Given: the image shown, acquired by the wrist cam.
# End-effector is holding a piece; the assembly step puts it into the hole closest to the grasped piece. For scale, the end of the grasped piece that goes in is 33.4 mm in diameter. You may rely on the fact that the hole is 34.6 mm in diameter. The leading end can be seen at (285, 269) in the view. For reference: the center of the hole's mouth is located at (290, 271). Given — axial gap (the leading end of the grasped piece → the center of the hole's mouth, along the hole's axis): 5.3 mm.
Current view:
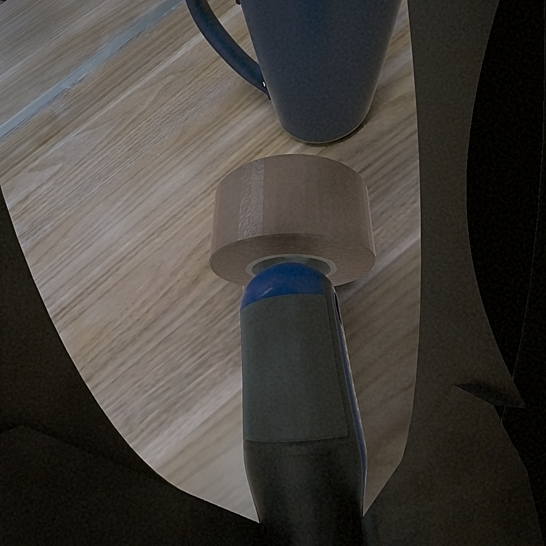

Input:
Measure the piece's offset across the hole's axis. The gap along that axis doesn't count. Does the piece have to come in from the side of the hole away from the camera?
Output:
No
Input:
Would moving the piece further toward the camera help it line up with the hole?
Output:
No
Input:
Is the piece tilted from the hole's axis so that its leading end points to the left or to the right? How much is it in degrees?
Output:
left, 5°
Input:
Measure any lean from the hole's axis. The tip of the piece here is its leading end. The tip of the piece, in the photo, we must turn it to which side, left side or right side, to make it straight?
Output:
right
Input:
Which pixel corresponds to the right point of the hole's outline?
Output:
(330, 270)
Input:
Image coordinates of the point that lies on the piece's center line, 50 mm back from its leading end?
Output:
(301, 423)
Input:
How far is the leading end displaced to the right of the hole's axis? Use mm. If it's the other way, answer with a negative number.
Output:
-2.3
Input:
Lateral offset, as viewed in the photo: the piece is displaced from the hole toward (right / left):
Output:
Left
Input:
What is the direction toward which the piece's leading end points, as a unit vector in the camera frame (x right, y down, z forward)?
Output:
[-0.07, -0.90, 0.42]
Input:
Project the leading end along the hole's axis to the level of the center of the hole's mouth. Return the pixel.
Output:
(285, 256)
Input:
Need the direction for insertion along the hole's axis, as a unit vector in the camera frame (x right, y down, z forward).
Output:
[0.01, -0.95, 0.31]
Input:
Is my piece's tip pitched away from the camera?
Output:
Yes.
